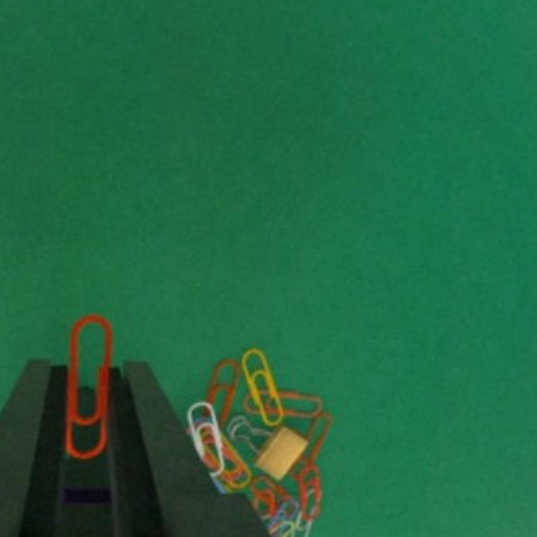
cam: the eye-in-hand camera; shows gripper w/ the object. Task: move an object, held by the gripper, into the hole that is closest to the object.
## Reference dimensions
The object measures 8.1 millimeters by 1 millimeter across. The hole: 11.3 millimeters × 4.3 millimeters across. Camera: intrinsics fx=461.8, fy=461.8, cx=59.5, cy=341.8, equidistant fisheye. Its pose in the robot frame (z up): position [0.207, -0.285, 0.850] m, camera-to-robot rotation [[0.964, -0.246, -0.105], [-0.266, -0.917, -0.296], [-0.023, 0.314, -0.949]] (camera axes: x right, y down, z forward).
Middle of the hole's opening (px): [91, 495]
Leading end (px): [85, 458]
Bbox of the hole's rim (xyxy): [62, 489, 121, 502]
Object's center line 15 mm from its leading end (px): [87, 385]
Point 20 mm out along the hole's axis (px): [96, 405]
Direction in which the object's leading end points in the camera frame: [0.00, 0.95, 0.31]
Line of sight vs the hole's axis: 53°
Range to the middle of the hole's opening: 9.2 cm
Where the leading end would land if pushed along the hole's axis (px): [83, 495]

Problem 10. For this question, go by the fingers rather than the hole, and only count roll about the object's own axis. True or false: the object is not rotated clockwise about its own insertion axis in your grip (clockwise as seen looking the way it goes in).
True

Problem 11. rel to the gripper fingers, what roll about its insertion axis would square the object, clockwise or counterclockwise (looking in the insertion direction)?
clockwise

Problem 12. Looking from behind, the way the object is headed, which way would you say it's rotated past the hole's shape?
Counterclockwise.

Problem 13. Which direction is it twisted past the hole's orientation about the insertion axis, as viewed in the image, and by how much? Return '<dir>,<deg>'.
counterclockwise,13

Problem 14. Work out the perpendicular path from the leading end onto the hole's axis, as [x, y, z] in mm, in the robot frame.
[1.5, -0.4, 0.2]

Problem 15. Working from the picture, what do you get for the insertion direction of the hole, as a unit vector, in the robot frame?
[-0.27, -0.96, 0.00]

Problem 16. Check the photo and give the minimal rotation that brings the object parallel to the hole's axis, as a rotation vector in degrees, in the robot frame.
[0, 0, 0]
